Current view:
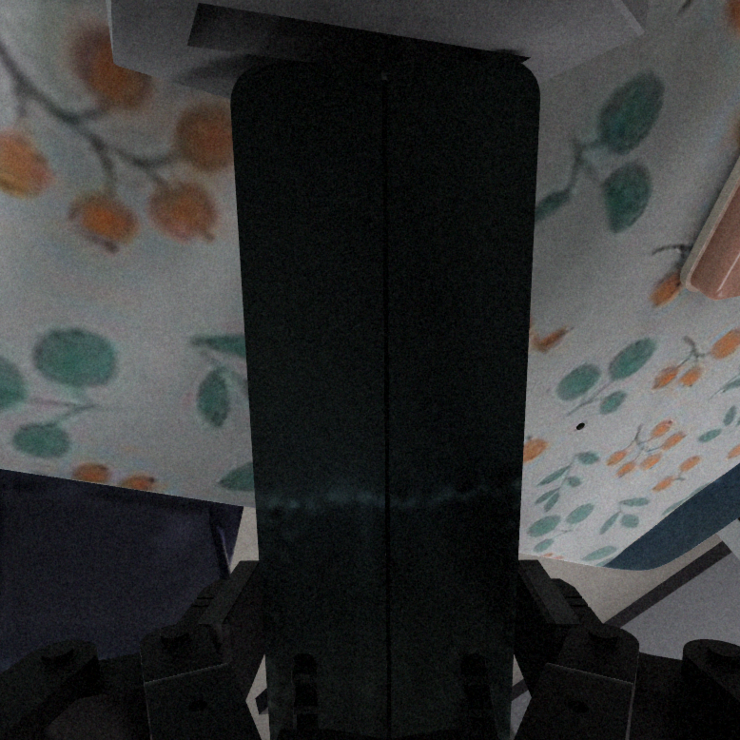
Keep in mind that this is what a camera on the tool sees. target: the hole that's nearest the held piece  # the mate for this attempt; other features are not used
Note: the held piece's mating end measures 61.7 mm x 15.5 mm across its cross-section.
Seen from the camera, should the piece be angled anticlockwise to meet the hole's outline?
No
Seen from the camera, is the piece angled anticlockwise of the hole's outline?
Yes
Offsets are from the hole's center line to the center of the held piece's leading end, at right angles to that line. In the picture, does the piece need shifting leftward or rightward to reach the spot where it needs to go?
It needs shifting leftward.
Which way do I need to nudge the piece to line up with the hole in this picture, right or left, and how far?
Left, 3.9 mm
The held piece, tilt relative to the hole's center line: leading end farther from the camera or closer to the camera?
farther
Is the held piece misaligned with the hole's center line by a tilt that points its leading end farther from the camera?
yes
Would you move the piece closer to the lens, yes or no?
Yes
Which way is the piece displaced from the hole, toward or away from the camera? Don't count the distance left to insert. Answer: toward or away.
away
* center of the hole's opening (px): [365, 51]
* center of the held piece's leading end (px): [384, 78]
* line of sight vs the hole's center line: 72°
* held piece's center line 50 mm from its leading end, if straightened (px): [386, 323]
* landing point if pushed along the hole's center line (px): [384, 64]
